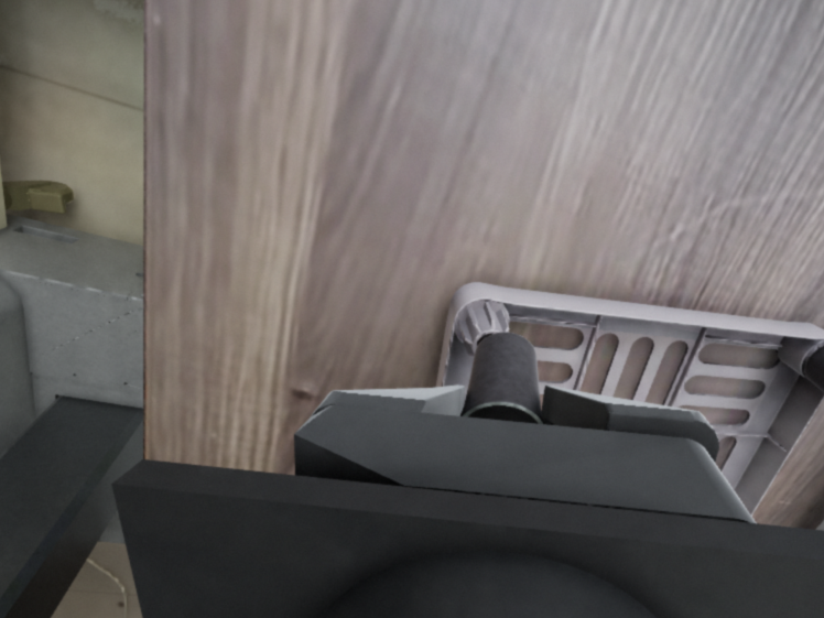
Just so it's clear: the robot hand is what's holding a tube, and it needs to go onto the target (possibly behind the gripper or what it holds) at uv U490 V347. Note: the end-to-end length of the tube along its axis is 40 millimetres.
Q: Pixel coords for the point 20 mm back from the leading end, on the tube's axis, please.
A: [503, 391]
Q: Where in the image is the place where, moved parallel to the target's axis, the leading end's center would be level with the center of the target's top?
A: [500, 341]
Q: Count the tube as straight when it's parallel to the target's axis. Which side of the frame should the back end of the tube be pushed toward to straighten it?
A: Right
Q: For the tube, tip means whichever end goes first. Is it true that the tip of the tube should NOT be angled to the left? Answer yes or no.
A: no
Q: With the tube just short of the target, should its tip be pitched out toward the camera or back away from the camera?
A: Back away from the camera
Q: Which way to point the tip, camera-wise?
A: Away from the camera.
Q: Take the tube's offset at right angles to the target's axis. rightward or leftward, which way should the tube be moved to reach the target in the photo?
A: leftward
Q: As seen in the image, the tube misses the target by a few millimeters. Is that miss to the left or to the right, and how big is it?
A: To the right, 4.2 mm
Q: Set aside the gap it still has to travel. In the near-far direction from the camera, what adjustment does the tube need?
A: Move it farther from the camera.
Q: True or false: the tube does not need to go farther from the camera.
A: False
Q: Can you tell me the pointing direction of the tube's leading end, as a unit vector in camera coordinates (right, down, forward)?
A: [0.08, -0.63, 0.77]
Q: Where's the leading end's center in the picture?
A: [505, 355]
